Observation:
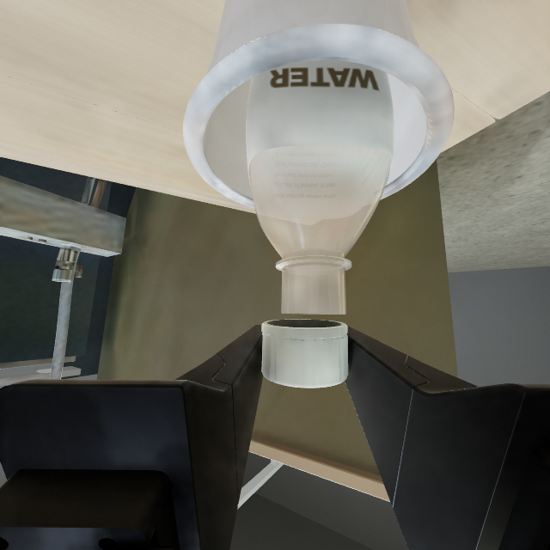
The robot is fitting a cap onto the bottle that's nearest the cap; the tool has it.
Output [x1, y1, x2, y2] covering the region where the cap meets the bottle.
[190, 260, 360, 430]
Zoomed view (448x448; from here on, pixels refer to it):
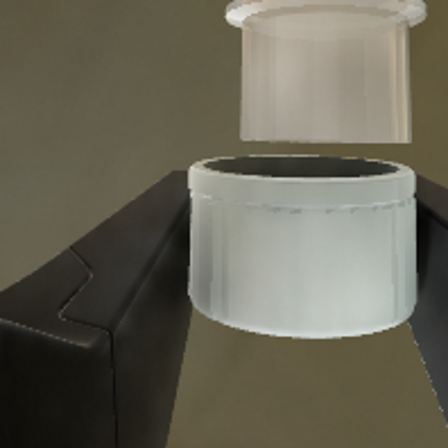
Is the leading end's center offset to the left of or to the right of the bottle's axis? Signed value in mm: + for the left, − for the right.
3.6
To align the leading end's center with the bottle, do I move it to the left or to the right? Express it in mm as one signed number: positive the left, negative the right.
-3.6
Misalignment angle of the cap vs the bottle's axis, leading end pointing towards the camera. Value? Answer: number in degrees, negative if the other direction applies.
6
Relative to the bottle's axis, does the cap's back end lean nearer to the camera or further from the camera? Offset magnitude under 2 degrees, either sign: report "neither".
further
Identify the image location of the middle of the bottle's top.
(324, 141)
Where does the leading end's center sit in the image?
(299, 165)
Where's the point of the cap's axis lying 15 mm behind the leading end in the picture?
(300, 270)
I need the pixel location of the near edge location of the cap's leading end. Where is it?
(297, 180)
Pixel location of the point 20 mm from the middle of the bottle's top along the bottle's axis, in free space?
(324, 284)
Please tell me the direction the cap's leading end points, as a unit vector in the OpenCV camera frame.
[0.01, -1.00, 0.08]
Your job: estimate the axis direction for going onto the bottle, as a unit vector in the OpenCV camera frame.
[0.02, -0.98, 0.18]
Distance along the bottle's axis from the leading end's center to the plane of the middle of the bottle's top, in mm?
3.5 mm
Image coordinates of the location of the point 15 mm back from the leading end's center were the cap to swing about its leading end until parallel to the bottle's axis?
(299, 273)
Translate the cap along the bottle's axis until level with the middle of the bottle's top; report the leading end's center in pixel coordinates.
(299, 141)
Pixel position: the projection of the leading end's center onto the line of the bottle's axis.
(324, 166)
